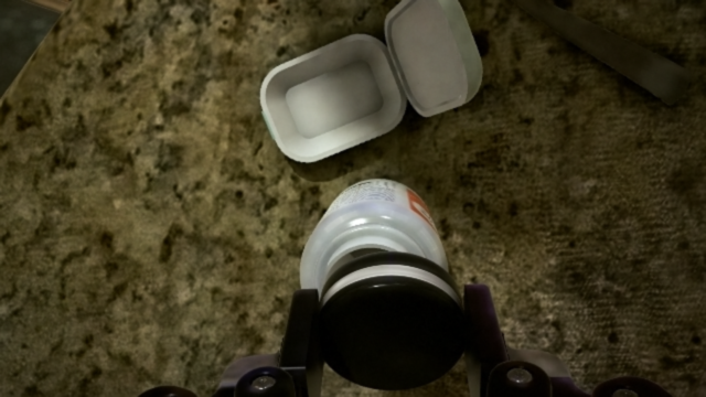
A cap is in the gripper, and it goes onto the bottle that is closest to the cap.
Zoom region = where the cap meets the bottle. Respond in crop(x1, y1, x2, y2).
crop(280, 147, 530, 397)
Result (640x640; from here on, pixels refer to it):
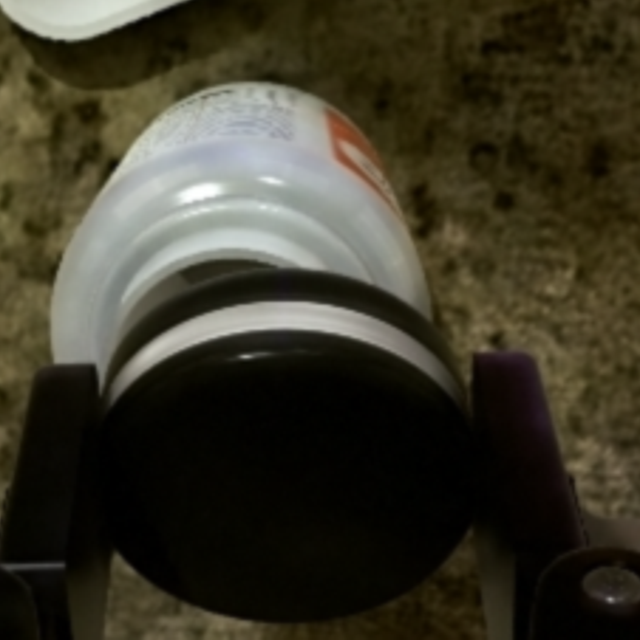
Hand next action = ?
Tilt the cap's rear end 2 deg left and 26 deg towards the camera, pivoting on its leading end. Move the cap 5.9 mm left. Then push it straight on.
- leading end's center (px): [283, 406]
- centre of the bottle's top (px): [232, 381]
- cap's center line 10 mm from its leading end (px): [284, 472]
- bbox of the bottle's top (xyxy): [99, 250, 367, 509]
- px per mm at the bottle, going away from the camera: 8.3
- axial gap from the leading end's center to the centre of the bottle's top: 10.3 mm
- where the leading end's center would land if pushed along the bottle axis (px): [283, 379]
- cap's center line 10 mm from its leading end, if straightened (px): [282, 434]
